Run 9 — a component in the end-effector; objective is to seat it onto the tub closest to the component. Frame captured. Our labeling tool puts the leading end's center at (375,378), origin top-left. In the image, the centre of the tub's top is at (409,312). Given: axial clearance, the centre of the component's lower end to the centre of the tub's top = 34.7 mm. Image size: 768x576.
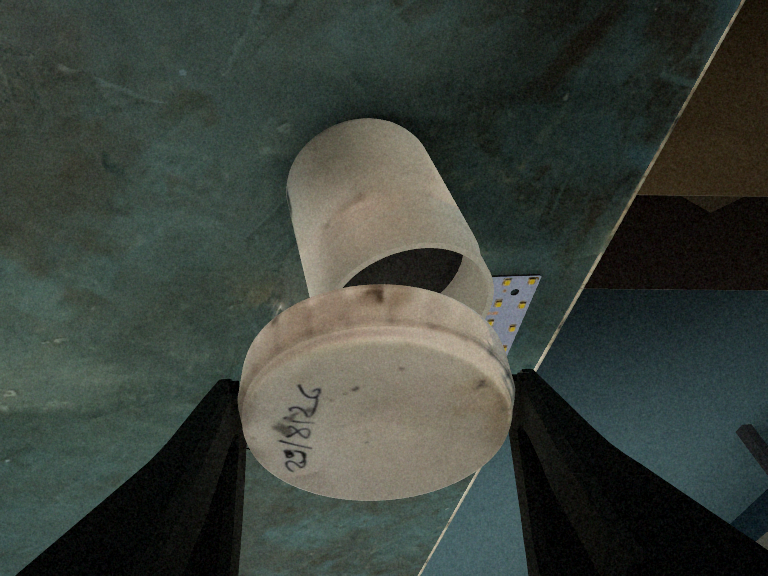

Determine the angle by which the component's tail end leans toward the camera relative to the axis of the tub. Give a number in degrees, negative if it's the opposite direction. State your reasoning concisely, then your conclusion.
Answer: Leading end at (375,378)
10 mm back along its center line: (377,412)
If it were straight, that would be at (386,411)
The difference has a component of 1.6 px toward the camera
At about 2.52 px/mm, that's 1.6 / 2.52 = 0.6 mm
Its tail end leans asin(0.6 / 10) = 3° that way, so its leading end points away from the camera
Answer: +3

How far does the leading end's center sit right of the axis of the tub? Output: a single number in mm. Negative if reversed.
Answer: -14.3

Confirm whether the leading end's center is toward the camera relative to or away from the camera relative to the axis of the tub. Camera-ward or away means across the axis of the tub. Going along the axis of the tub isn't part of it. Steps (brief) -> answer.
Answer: Leading end at (375,378), tub at (409,312)
Gap along the axis ≈ 34.7 mm
Pushed straight on, it lands at (345,281)
Its miss has a component of 49.9 px toward the camera
Scale that way ≈ 2.41 px/mm
Offset = 49.9 / 2.41 = 20.7 mm
Answer: toward

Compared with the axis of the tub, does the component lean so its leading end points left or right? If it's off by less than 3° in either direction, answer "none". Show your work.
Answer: Leading end at (375,378)
10 mm back along its center line: (377,412)
If it were straight, that would be at (386,411)
The difference has a component of 8.3 px left
At about 4.38 px/mm, that's 8.3 / 4.38 = 1.9 mm
Its tail end leans asin(1.9 / 10) = 11° that way, so its leading end points right
Answer: right

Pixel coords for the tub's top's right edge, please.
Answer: (494,282)

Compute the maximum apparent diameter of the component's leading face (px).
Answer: 264 px

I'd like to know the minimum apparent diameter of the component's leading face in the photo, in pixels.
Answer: 169 px

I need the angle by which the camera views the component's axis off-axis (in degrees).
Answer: 50°

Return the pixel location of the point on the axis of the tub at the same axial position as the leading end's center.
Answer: (445,404)
